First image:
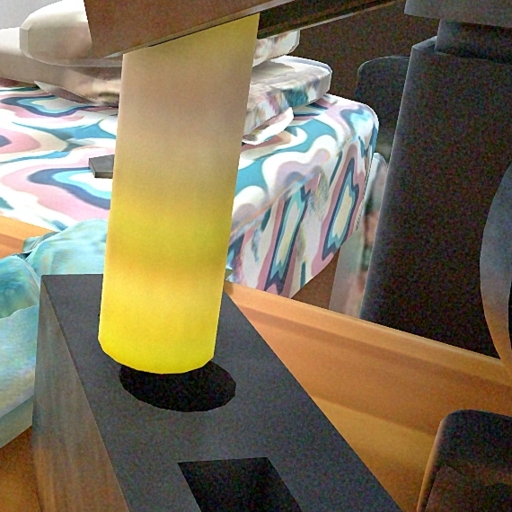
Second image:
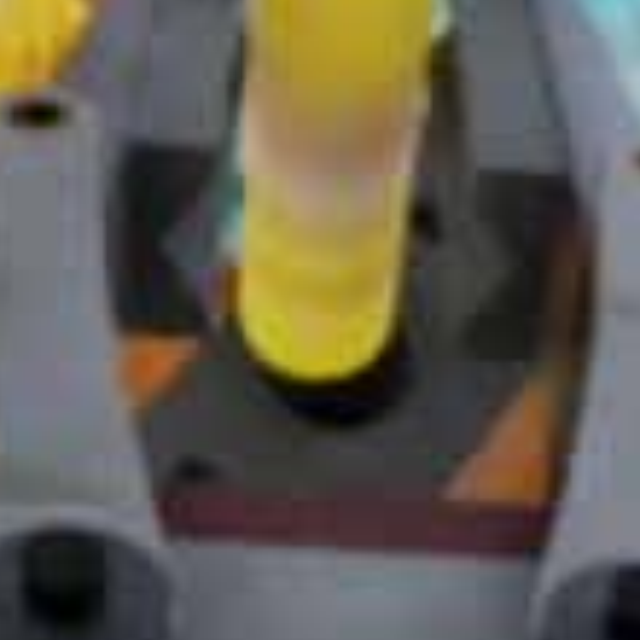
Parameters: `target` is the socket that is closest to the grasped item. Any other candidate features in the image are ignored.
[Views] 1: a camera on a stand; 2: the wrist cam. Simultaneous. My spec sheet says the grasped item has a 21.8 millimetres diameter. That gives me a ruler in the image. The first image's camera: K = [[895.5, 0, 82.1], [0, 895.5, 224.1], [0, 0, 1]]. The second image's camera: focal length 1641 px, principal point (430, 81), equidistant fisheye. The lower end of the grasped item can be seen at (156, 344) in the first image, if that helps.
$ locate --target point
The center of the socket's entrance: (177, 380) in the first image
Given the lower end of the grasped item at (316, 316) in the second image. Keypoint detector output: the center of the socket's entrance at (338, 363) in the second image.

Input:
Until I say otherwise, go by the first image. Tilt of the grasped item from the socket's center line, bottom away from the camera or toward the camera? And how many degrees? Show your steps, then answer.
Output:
Bottom at (156, 344)
50 mm back along its center line: (185, 86)
If it were straight, that would be at (185, 84)
The difference has a component of 1.7 px toward the camera
At about 1.12 px/mm, that's 1.7 / 1.12 = 1.5 mm
Its top leans asin(1.5 / 50) = 2° that way, so its bottom points away from the camera
So: Away, 2°
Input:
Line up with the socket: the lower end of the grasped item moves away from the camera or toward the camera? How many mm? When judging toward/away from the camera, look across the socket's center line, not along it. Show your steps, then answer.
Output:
The first image: bottom at (156, 344), socket at (177, 380)
The second image: bottom at (316, 316), socket at (338, 363)
Let g be the gap along the axis, d the offset away from the first image's camera, and s the offset to the right in the first image
s ≈ -4.8 mm
In the first image it looks 6.1 mm out along the axis: 0.87 g + 0.49 d + 0.01 s = 6.1
In the second image it looks -4.4 mm across the axis (right is positive): 0.73 d + 0.68 s = -4.4
Solving: g = 7.9 mm, d = -1.6 mm
So: Away, 1.6 mm
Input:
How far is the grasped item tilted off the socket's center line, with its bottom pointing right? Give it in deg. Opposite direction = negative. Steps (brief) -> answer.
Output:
Bottom at (156, 344)
50 mm back along its center line: (185, 86)
If it were straight, that would be at (185, 84)
The difference has a component of 0.2 px left
At about 5.9 px/mm, that's 0.2 / 5.9 = 0.0 mm
Its top leans asin(0.0 / 50) = 0° that way
So: 0
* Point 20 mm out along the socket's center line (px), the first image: (188, 286)
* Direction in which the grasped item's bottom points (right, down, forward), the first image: [-0.07, 0.93, 0.37]
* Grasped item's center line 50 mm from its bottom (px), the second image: (334, 96)
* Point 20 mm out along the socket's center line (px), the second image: (350, 288)
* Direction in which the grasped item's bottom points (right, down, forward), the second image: [-0.10, 0.66, 0.74]
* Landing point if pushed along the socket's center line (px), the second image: (312, 345)
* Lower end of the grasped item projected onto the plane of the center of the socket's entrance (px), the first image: (152, 380)
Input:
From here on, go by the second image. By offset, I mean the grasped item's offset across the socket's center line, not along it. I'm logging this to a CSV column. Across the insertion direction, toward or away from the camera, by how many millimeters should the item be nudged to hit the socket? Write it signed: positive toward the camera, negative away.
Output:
2.6
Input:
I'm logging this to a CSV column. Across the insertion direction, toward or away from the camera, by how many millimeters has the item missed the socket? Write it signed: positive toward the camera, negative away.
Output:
-2.6
